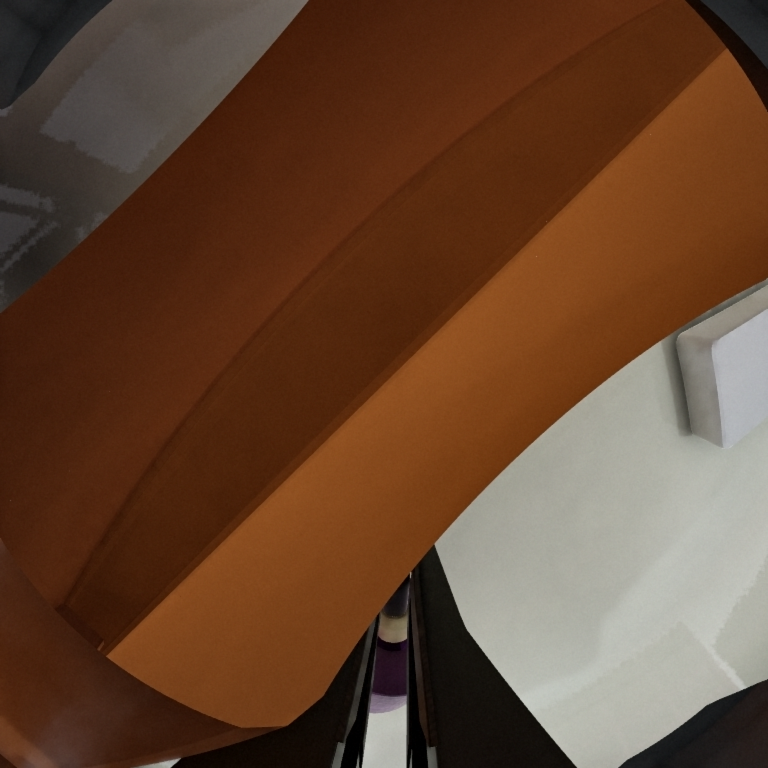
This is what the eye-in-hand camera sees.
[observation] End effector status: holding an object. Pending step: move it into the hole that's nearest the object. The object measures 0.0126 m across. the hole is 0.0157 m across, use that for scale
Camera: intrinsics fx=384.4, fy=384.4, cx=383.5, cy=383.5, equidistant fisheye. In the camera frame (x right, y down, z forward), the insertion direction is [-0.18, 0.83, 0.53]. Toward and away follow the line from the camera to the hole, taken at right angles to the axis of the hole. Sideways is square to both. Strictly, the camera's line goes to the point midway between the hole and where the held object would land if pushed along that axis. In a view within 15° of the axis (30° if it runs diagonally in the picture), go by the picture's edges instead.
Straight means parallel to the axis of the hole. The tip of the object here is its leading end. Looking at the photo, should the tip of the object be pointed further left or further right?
It should be pointed further left.
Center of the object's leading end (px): x=393, y=628
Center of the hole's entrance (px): x=392, y=630
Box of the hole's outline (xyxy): [369, 611, 414, 651]
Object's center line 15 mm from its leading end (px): x=394, y=608
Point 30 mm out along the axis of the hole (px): x=413, y=595
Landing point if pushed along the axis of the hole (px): x=391, y=631
